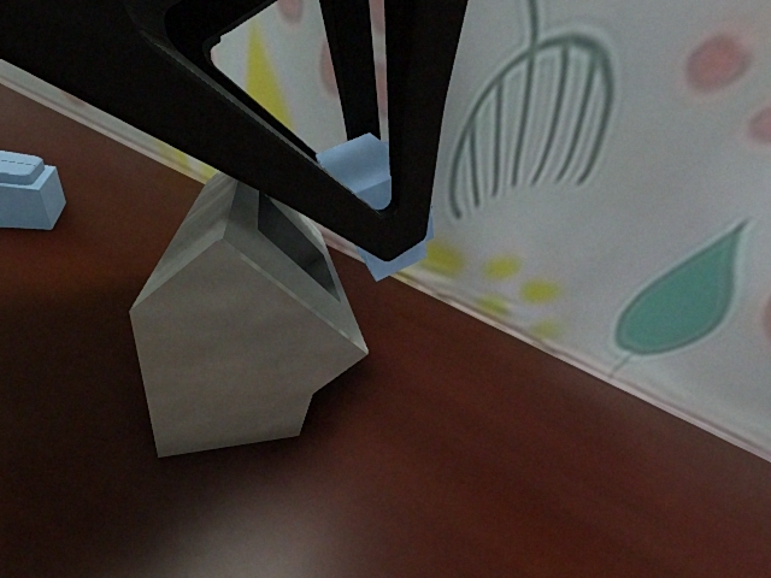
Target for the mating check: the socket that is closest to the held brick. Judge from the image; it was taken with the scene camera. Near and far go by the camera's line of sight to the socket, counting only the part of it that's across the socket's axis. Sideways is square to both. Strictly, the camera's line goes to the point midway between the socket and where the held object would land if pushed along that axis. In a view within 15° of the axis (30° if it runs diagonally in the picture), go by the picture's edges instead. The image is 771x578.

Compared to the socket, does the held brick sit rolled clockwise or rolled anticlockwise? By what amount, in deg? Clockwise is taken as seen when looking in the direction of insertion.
8° anticlockwise

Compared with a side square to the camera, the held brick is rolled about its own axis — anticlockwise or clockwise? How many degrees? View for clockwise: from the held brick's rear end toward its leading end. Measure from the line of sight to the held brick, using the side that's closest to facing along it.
32° anticlockwise

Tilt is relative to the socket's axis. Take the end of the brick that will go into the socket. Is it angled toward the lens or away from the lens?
Toward the lens

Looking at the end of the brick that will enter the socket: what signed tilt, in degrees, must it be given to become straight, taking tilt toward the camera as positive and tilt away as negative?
-7°

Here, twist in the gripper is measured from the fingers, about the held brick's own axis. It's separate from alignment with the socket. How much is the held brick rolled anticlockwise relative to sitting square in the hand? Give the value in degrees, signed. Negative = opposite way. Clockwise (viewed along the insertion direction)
6

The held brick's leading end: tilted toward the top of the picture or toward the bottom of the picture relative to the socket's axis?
Up

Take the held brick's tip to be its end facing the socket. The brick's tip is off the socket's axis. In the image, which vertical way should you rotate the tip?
Down
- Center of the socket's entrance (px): (299, 245)
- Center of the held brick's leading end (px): (346, 219)
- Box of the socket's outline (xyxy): [257, 188, 341, 304]
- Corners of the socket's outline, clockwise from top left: (259, 188), (323, 254), (341, 304), (257, 229)
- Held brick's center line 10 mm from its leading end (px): (374, 207)
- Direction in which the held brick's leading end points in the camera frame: [-0.89, 0.44, -0.11]
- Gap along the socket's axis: 17 mm
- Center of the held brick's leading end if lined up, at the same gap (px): (341, 213)
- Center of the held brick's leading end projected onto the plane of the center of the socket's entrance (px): (305, 251)
